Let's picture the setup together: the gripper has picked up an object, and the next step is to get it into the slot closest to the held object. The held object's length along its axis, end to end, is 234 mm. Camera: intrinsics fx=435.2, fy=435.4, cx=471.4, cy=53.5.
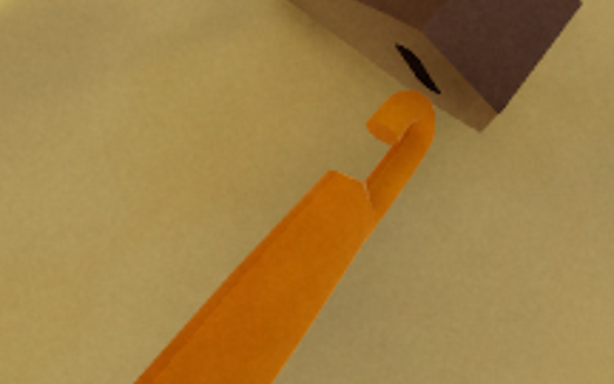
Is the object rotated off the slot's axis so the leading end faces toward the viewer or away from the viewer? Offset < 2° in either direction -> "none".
Away
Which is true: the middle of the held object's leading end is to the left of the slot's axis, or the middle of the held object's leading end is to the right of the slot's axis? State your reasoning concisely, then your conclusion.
Leading end at [426, 103], slot at [418, 70]
Gap along the axis ≈ 5.4 mm
Pushed straight in, it lands at [442, 84]
Its miss has a component of 28.0 px to the right
Scale that way ≈ 4.64 px/mm
Offset = 28.0 / 4.64 = 6.0 mm
Final answer: Right
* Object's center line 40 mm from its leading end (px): [285, 286]
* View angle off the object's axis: 55°
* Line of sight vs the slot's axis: 76°
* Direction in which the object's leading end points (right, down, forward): [0.44, -0.58, 0.69]
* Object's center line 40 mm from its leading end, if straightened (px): [282, 277]
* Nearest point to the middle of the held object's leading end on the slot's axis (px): [402, 88]
